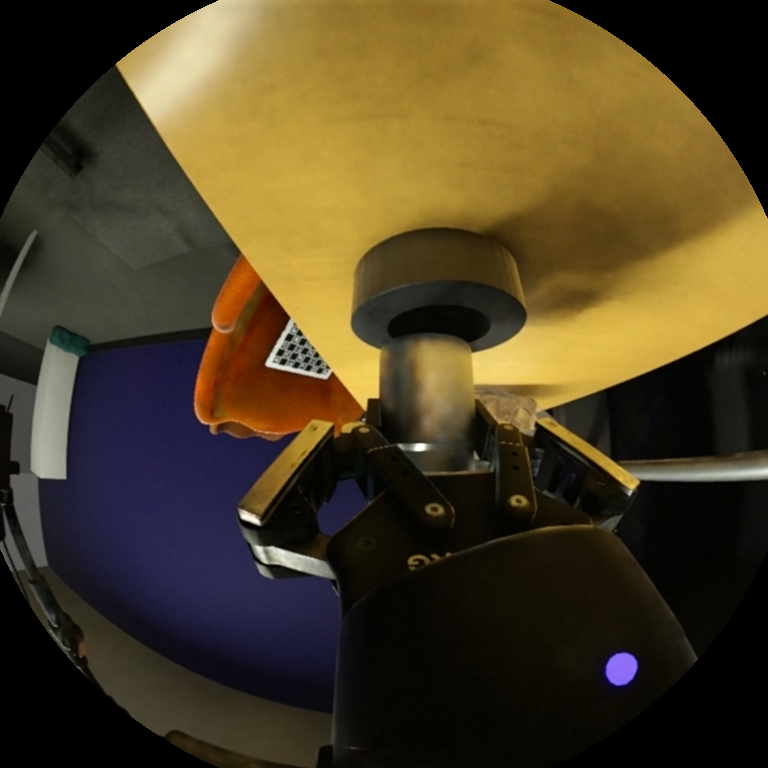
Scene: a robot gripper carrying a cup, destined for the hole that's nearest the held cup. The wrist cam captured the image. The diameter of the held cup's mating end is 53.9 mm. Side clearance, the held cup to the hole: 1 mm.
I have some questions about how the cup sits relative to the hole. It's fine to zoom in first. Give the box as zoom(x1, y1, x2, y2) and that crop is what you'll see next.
zoom(350, 310, 590, 550)
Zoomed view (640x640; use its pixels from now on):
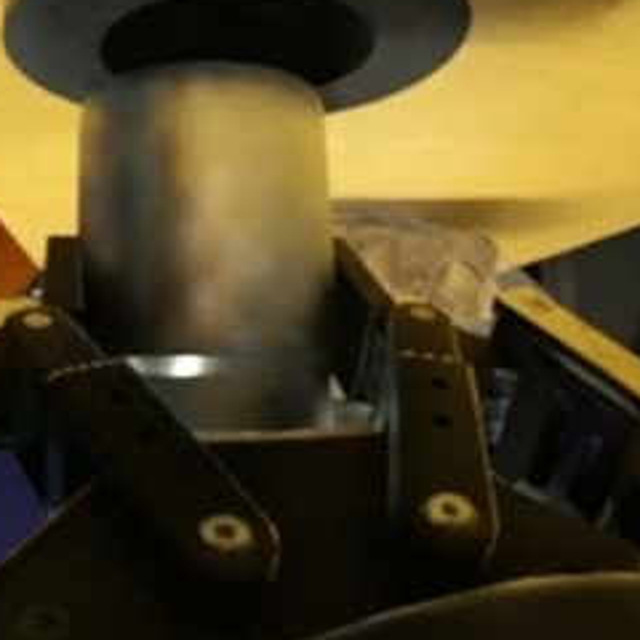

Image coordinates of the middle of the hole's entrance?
(238, 52)

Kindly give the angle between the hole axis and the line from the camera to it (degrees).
66.1

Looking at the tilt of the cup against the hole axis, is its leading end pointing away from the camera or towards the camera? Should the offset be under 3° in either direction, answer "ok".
towards

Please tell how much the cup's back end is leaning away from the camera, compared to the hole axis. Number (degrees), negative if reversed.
5.0

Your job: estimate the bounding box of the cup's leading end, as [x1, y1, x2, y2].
[89, 57, 311, 119]

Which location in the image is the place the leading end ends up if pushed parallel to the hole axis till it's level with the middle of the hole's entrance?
(200, 82)

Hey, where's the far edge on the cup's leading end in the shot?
(204, 119)

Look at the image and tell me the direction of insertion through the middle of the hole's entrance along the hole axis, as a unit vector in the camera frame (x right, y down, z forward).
[0.01, -0.97, 0.23]

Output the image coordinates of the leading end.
(200, 92)

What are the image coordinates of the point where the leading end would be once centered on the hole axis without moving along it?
(238, 64)

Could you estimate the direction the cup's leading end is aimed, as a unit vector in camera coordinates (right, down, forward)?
[0.00, -0.99, 0.14]

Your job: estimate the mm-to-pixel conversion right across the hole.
4.9

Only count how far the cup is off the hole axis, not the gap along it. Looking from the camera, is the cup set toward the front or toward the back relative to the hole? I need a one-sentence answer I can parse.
It is set toward the back.

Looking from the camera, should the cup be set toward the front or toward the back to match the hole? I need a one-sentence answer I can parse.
It should be set toward the front.

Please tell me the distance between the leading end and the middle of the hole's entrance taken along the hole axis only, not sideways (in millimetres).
2.5

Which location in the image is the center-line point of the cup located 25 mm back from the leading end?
(204, 205)

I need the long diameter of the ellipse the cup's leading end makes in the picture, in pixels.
222

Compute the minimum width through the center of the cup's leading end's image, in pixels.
62

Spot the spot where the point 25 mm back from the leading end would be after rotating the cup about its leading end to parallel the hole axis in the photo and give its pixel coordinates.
(203, 204)
